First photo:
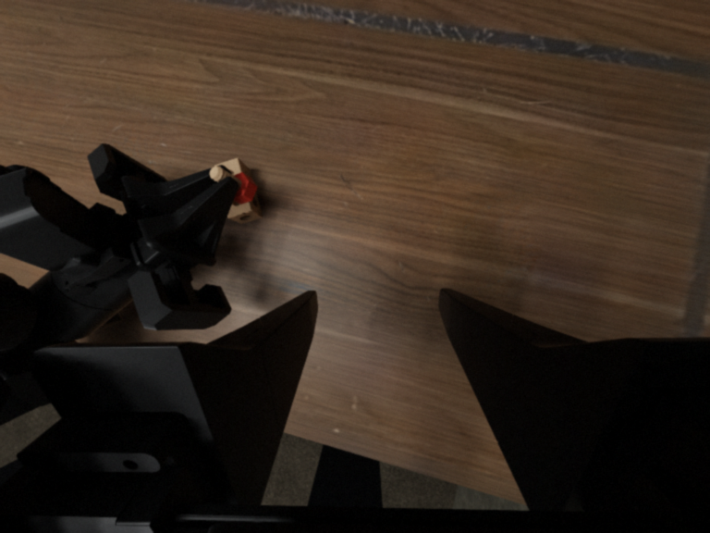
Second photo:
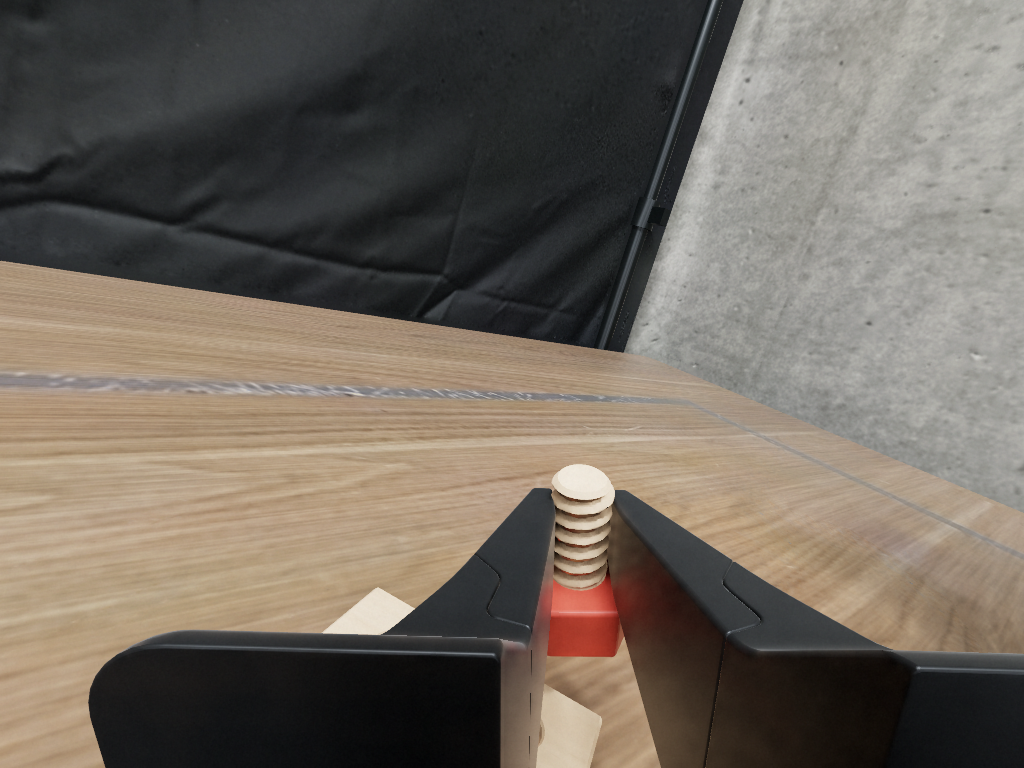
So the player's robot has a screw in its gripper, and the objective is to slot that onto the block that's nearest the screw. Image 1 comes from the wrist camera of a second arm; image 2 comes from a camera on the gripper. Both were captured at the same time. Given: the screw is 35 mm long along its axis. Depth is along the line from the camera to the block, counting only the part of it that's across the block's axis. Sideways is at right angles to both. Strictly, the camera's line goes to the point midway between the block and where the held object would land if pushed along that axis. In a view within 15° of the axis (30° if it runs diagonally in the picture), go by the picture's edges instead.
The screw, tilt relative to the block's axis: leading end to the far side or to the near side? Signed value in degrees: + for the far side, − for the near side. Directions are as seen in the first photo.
-17
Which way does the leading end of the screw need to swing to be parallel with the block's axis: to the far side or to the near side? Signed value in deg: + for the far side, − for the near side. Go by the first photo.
+17
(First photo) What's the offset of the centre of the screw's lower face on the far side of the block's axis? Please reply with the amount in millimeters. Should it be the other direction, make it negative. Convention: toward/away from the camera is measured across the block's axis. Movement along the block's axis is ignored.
-24.7
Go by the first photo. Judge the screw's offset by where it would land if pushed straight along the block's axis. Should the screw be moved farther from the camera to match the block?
Yes
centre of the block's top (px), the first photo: (232, 187)
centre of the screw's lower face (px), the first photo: (246, 191)
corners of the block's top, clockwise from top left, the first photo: (213, 164), (237, 157), (252, 211), (227, 218)
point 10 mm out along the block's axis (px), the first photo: (227, 183)
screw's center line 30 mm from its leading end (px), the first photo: (219, 175)
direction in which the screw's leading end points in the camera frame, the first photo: [0.33, 0.16, 0.93]
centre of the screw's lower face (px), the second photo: (574, 610)
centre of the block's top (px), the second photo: (454, 684)
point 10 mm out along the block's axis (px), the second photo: (466, 645)
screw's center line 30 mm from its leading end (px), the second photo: (582, 499)
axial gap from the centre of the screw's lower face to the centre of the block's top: 15.3 mm
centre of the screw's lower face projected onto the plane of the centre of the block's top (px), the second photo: (554, 664)
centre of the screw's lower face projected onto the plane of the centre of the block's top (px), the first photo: (254, 197)
